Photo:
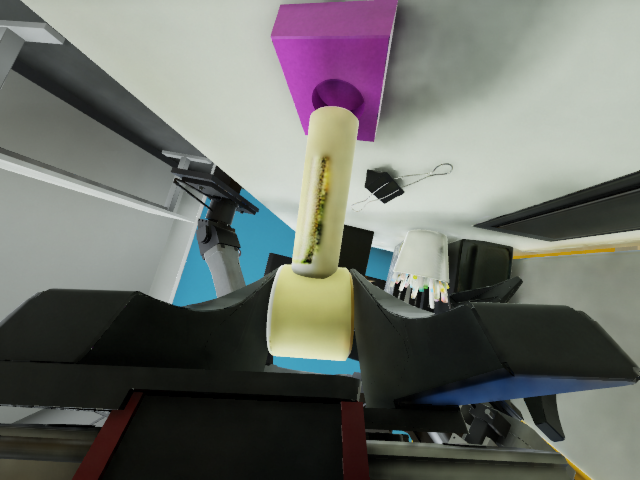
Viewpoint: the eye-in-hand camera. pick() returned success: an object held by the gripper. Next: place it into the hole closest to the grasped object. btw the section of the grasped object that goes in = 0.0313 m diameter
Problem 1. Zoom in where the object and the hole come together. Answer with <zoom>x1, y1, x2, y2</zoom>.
<zoom>150, 20, 450, 320</zoom>
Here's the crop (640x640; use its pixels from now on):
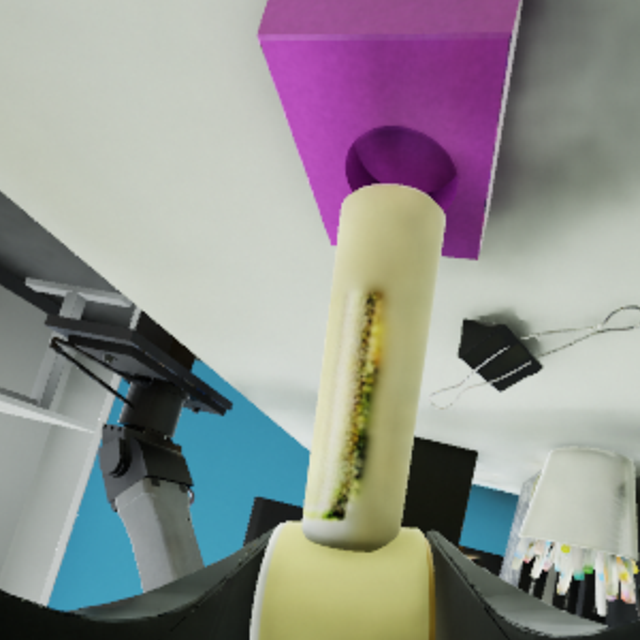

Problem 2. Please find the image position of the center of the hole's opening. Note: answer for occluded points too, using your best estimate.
[400, 181]

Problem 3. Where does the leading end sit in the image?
[391, 208]

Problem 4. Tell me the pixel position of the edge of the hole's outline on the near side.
[413, 128]

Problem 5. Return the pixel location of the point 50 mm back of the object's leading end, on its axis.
[376, 379]

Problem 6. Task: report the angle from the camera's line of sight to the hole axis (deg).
48°

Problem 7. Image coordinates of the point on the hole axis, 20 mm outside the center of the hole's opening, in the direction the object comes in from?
[385, 239]

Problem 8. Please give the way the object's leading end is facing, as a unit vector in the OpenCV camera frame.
[0.09, -0.99, -0.10]

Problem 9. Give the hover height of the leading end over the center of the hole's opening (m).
0.012 m

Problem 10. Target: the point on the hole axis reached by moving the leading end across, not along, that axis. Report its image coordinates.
[391, 215]

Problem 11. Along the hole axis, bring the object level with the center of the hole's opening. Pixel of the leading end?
[400, 173]

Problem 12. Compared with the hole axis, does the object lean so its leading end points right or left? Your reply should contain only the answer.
Left

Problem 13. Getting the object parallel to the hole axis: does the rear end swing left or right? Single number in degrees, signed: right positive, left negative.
-9

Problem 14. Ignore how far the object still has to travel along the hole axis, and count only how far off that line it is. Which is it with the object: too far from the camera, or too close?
Too close to the camera, 3 mm.

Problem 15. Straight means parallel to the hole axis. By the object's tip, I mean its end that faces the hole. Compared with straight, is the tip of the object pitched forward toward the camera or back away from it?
The tip is pitched forward toward the camera.

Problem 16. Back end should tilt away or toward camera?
toward
